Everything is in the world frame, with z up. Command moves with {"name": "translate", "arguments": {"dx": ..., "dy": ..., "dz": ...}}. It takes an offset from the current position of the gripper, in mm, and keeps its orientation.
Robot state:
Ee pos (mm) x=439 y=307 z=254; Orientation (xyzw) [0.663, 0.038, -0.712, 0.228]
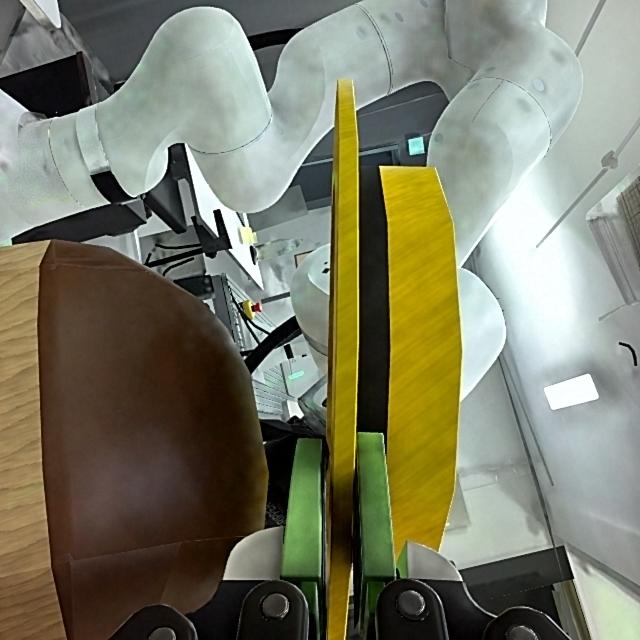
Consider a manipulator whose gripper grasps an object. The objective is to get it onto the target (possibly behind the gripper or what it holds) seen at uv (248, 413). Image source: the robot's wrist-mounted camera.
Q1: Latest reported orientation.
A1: [0.663, 0.038, -0.712, 0.228]
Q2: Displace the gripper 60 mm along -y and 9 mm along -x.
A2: {"name": "translate", "arguments": {"dx": -9, "dy": -60, "dz": 0}}
